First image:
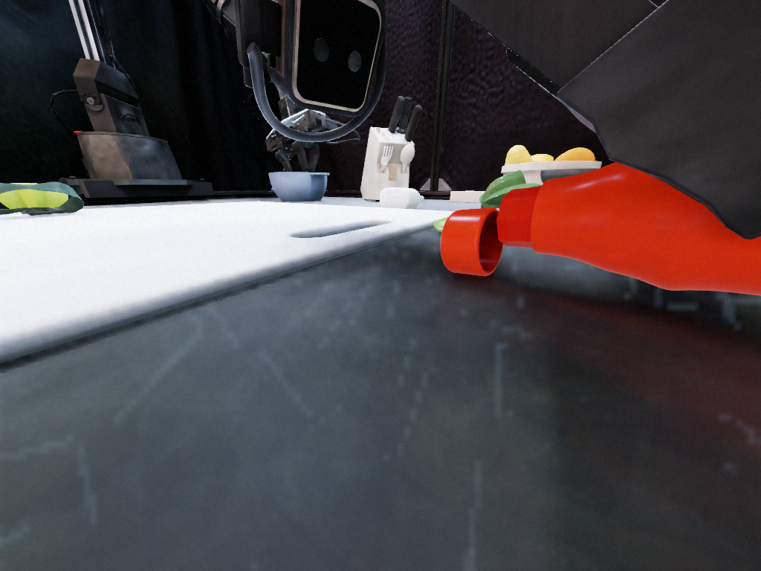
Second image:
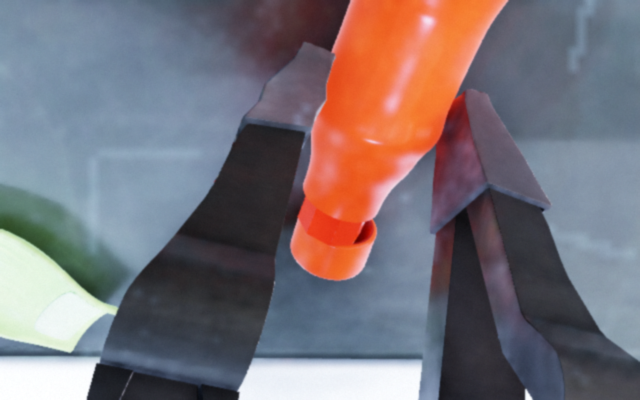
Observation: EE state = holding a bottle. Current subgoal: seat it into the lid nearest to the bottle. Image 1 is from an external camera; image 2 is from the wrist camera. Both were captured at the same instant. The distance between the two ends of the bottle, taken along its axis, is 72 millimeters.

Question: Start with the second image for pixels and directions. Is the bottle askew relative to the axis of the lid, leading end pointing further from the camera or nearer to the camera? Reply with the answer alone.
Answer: nearer
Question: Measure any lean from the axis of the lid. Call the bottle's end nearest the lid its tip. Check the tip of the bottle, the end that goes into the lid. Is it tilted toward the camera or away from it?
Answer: Toward the camera
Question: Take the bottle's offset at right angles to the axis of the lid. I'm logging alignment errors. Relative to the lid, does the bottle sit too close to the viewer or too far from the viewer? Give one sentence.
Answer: It sits too close to the viewer.
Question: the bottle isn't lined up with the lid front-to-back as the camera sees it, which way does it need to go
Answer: back, away from the camera
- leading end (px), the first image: (508, 218)
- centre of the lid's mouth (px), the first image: (492, 242)
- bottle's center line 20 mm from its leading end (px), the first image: (598, 216)
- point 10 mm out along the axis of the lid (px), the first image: (529, 243)
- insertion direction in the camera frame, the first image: [-0.70, -0.15, 0.70]
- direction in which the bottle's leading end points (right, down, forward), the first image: [-0.65, -0.19, 0.73]
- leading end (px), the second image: (328, 225)
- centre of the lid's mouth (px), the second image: (339, 220)
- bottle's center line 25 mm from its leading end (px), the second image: (364, 141)
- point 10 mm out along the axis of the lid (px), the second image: (349, 189)
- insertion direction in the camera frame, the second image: [-0.25, 0.77, 0.58]
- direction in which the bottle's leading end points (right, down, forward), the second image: [-0.31, 0.77, 0.55]
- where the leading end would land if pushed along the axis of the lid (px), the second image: (325, 234)
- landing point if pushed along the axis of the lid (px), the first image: (498, 218)
